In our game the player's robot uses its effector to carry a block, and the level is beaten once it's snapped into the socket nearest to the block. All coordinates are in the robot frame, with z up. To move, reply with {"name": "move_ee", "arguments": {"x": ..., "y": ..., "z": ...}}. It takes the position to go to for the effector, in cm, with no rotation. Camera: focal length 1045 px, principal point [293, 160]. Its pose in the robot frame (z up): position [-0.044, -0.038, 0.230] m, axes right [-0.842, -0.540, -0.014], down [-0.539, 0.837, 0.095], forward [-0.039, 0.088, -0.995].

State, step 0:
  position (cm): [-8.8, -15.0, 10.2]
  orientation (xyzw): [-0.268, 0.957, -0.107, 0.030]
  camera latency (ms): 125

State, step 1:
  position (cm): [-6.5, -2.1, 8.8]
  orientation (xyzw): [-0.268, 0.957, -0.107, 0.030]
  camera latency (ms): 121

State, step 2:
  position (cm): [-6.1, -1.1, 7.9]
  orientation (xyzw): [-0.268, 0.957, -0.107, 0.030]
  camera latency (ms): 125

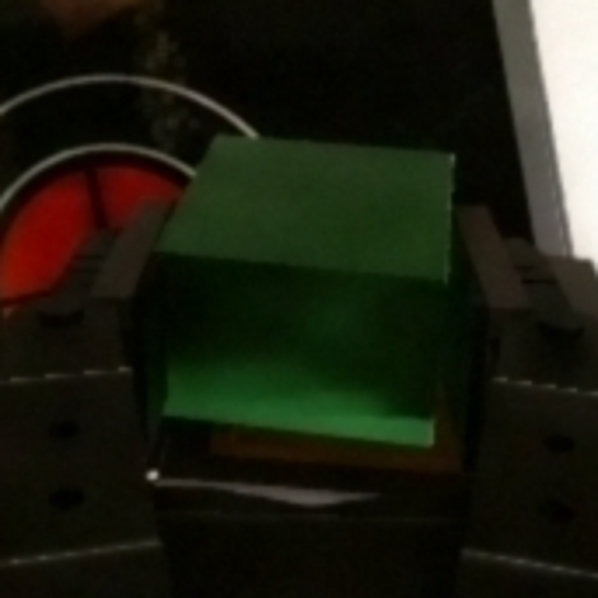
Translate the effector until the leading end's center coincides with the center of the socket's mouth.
{"name": "move_ee", "arguments": {"x": -7.1, "y": -1.2, "z": 7.4}}
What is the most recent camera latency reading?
125 ms
